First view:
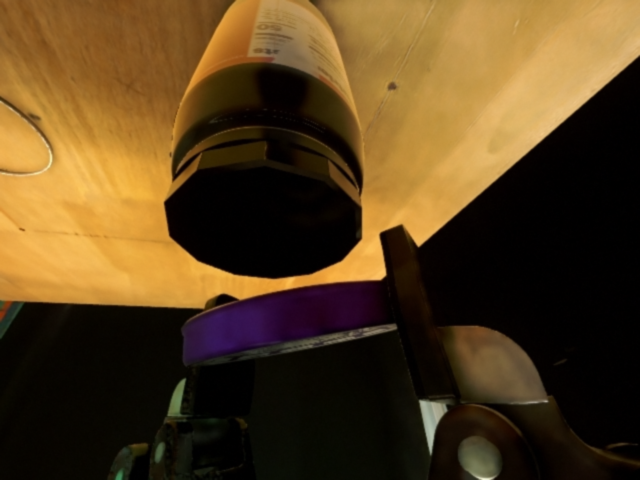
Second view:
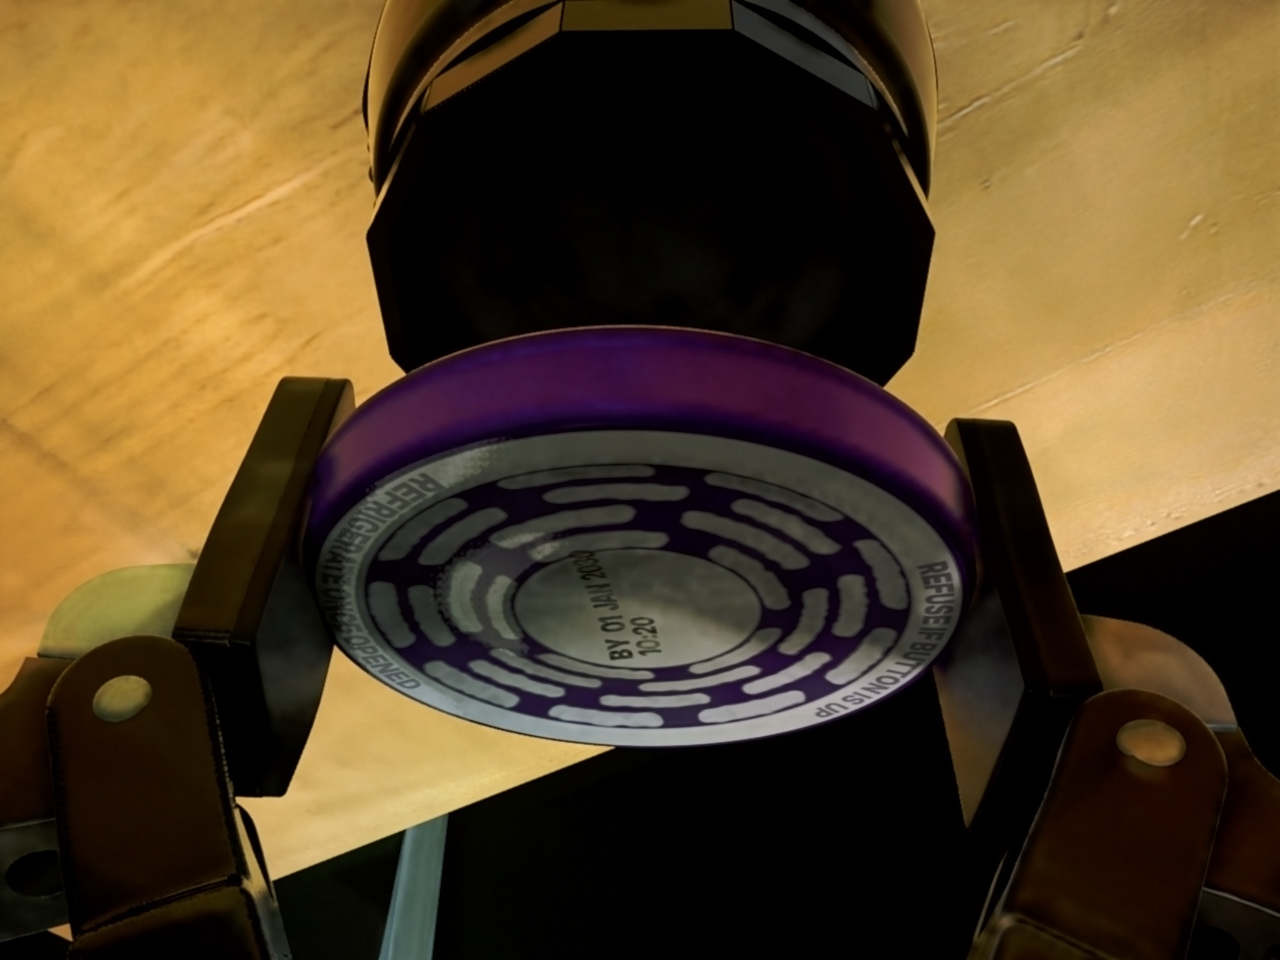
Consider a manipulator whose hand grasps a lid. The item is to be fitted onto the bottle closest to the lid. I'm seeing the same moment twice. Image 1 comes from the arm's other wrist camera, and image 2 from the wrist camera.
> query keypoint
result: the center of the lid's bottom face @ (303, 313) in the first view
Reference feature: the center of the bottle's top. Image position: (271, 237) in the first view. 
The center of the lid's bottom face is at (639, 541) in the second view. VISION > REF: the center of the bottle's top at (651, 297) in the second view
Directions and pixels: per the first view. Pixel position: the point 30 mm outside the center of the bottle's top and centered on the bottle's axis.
(266, 336)
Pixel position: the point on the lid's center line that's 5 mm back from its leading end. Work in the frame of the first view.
(305, 330)
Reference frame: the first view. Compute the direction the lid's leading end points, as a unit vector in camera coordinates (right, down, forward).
[-0.18, -0.89, 0.42]
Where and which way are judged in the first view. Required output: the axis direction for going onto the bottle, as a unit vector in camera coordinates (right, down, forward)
[-0.07, -0.82, 0.57]
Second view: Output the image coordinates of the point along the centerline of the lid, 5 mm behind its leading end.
(638, 584)
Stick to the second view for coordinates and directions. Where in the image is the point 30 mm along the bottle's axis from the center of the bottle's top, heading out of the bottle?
(650, 496)
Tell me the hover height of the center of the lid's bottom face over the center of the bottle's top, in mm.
21 mm
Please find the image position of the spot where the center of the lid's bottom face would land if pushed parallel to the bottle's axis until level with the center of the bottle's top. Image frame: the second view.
(640, 410)
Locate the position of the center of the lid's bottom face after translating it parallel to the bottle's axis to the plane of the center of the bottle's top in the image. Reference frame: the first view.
(301, 257)
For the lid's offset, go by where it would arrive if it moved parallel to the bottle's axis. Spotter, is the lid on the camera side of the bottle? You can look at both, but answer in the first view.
No
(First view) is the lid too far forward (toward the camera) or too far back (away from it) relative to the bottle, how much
too far back, 12 mm
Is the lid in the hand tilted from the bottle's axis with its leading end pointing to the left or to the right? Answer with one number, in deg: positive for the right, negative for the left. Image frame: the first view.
-7
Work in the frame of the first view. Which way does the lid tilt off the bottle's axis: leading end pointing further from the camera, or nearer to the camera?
nearer
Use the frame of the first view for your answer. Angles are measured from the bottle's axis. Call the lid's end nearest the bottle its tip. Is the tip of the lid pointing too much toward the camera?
Yes
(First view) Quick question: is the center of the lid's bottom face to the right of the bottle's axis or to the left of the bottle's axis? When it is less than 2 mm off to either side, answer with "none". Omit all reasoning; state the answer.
right
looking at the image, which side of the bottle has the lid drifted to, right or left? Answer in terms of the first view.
right
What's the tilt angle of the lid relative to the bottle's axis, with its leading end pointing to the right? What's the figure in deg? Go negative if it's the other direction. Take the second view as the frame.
1
